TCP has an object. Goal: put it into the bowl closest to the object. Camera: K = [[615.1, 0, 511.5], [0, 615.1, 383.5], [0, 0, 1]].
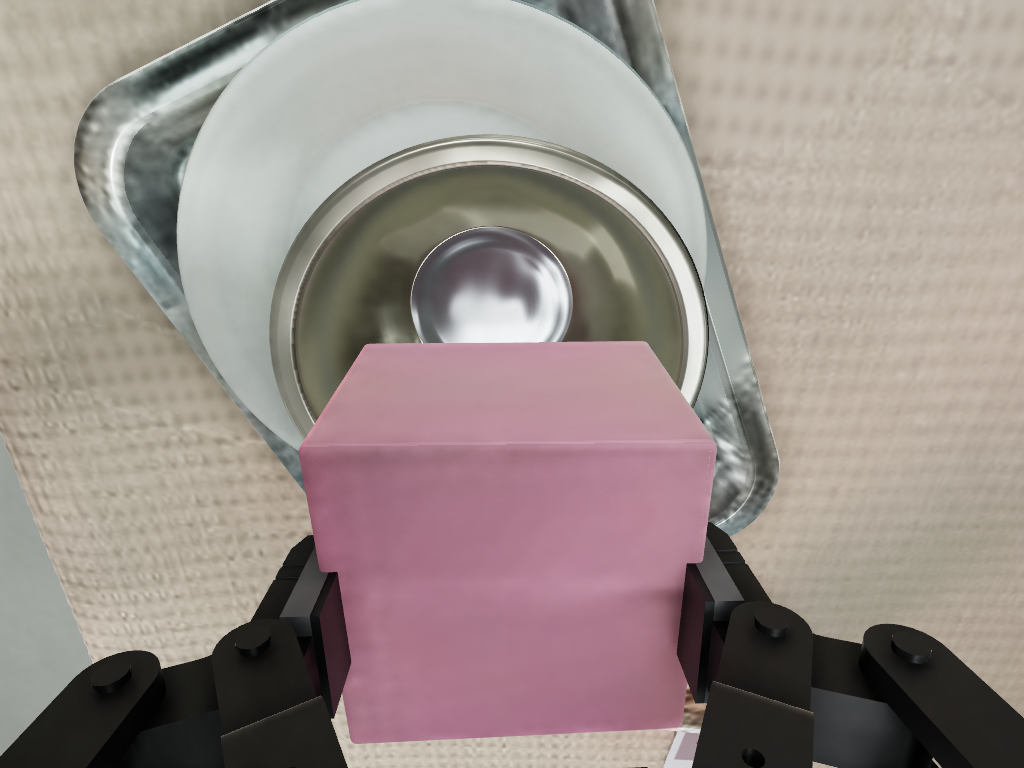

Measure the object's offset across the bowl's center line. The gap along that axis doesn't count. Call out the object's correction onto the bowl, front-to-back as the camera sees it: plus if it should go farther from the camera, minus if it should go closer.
-11.7 mm
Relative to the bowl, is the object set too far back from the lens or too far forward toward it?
Too far back from the lens, 11.7 mm.
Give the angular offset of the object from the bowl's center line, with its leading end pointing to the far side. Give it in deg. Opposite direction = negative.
6
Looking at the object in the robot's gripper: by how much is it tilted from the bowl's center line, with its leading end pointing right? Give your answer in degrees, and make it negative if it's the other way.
0
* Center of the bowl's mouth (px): (491, 369)
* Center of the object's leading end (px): (510, 462)
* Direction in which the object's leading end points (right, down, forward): [-0.02, -0.38, 0.92]
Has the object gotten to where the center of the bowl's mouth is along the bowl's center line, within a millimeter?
No
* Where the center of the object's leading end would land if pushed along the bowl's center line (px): (507, 401)
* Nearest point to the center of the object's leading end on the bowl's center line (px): (490, 426)
